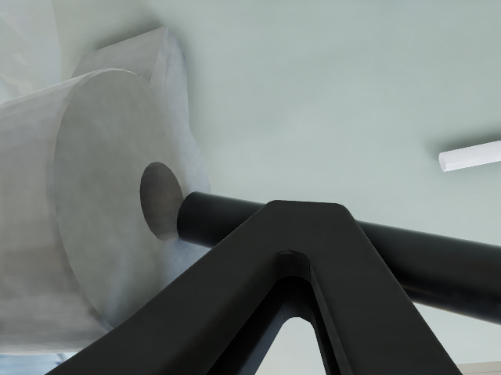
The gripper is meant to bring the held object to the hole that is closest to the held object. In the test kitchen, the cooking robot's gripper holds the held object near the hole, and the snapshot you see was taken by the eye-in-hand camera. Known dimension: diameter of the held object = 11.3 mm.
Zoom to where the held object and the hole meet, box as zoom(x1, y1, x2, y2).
zoom(100, 140, 280, 320)
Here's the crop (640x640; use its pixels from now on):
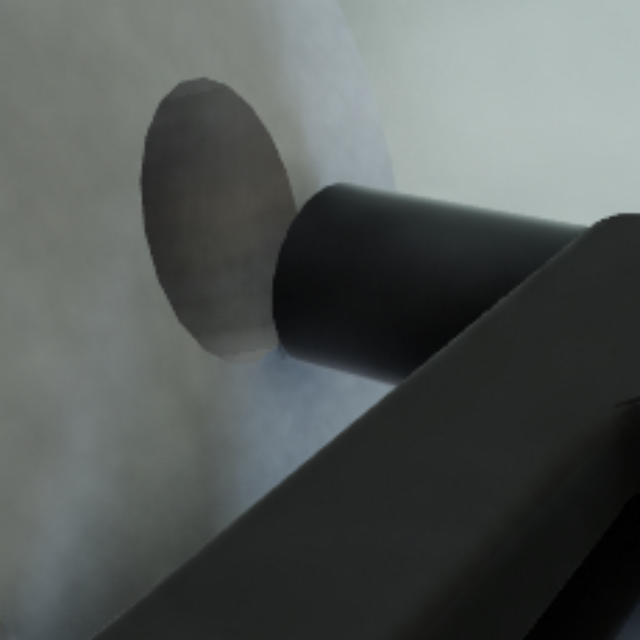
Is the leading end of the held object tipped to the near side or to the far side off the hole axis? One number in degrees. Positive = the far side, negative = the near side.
10
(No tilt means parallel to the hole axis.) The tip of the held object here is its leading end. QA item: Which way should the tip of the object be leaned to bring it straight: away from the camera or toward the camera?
The tip should be leaned 10° toward the camera.
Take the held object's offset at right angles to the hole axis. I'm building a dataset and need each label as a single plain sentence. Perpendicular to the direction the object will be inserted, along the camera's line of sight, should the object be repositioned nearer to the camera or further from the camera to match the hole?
It should be repositioned nearer to the camera.
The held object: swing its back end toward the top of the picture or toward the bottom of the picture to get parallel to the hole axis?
Up
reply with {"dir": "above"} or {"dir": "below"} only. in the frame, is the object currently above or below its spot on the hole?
{"dir": "below"}
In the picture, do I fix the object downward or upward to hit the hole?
Fix it upward in the picture.
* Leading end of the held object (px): (330, 273)
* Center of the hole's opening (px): (230, 219)
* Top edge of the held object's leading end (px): (339, 181)
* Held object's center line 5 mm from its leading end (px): (400, 288)
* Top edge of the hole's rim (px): (204, 77)
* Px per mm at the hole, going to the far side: 9.3
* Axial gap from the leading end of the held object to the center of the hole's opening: 2.3 mm
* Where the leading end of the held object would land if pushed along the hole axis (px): (296, 279)
